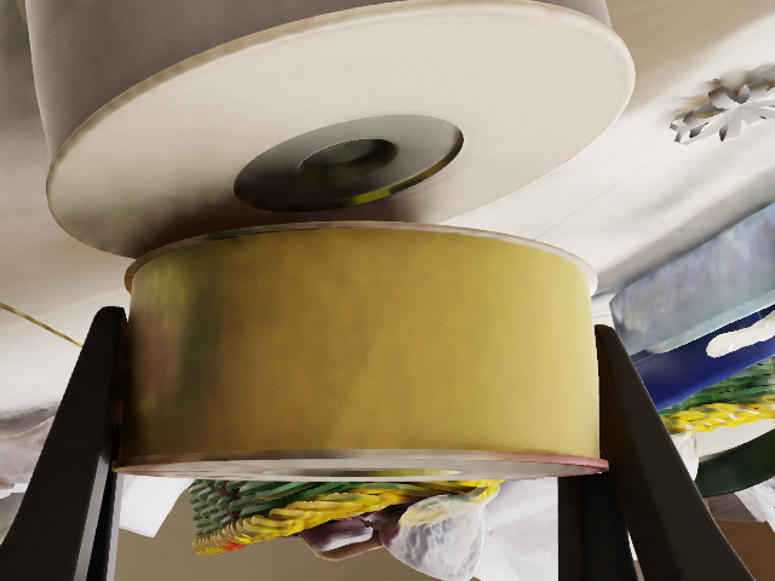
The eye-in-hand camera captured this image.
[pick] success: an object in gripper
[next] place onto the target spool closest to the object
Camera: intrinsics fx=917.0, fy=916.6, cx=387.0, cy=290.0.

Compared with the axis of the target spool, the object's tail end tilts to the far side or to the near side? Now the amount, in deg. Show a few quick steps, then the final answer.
If it were straight, the object would be seen about 77° from end-on
It's seen about 76° from end-on
Its tail end leans 77 - 76 = 1° to the near side, so its leading end points to the far side
=> 1 degree to the near side

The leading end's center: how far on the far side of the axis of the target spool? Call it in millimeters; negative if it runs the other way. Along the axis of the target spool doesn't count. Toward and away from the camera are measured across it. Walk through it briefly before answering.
Leading end at [362, 292], target spool at [349, 168]
Gap along the axis ≈ 8.4 mm
Pushed straight on, it lands at [350, 240]
Its miss has a component of 68.6 px to the far side
Scale that way ≈ 2.28 px/mm
Offset = 68.6 / 2.28 = 30.1 mm
=> 30.1

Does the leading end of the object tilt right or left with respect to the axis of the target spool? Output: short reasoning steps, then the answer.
Leading end at [362, 292]
20 mm back along its center line: [361, 426]
If it were straight, that would be at [393, 423]
The difference has a component of 31.2 px left
At about 6.91 px/mm, that's 31.2 / 6.91 = 4.5 mm
Its tail end leans asin(4.5 / 20) = 13° that way, so its leading end points right
=> right

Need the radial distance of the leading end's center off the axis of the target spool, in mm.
30.1
